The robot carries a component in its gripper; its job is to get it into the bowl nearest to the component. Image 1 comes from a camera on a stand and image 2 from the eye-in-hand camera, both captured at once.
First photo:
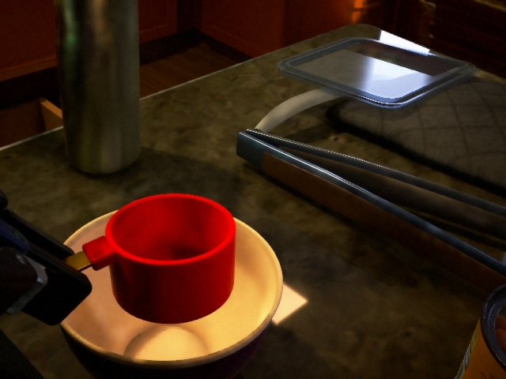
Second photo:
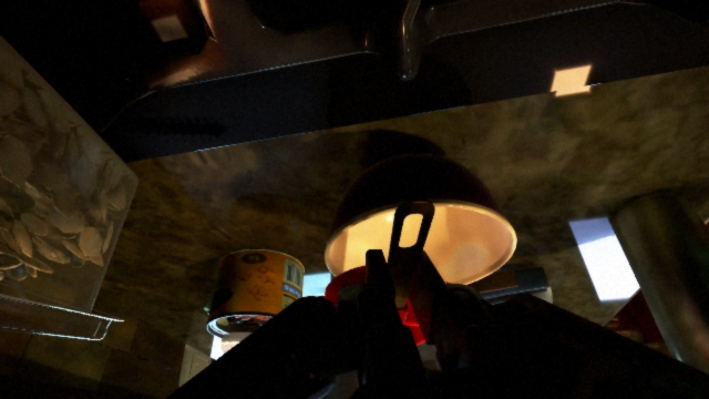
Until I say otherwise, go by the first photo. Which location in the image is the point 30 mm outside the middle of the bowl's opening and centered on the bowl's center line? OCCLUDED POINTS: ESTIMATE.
x=168, y=224
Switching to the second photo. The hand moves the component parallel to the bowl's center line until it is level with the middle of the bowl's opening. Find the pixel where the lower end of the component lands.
x=369, y=248
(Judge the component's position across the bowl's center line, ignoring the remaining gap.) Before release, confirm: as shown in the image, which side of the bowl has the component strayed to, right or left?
Left
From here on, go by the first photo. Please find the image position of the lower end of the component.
x=173, y=287
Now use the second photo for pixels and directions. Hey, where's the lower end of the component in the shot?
x=371, y=282
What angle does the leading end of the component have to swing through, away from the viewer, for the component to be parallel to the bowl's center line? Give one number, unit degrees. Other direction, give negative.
1
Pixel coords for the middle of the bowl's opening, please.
x=418, y=258
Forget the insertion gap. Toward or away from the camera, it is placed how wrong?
Too much toward the camera
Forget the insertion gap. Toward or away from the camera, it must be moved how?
Away from the camera
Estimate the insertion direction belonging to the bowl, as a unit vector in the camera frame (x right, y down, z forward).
[-0.02, -0.81, 0.58]
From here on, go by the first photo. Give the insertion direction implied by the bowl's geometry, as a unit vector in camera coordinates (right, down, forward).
[-0.08, 0.81, 0.58]
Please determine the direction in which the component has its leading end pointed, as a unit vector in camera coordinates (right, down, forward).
[-0.02, 0.87, 0.50]
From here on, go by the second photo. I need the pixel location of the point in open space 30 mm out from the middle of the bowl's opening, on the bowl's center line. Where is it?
x=424, y=306
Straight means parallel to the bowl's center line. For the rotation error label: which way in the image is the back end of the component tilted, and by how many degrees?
Right, 7°
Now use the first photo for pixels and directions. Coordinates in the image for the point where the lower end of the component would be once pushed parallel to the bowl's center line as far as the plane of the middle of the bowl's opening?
x=173, y=321
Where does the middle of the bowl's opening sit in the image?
x=167, y=271
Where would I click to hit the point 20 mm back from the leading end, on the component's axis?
x=172, y=249
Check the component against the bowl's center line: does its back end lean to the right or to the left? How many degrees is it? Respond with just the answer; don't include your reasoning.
Left, 3 deg
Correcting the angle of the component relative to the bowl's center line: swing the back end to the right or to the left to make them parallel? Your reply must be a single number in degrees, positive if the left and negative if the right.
-3
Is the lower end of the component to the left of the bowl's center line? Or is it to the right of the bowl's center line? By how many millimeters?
Right, 2.9 mm
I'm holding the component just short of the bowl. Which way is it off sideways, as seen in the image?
Right.
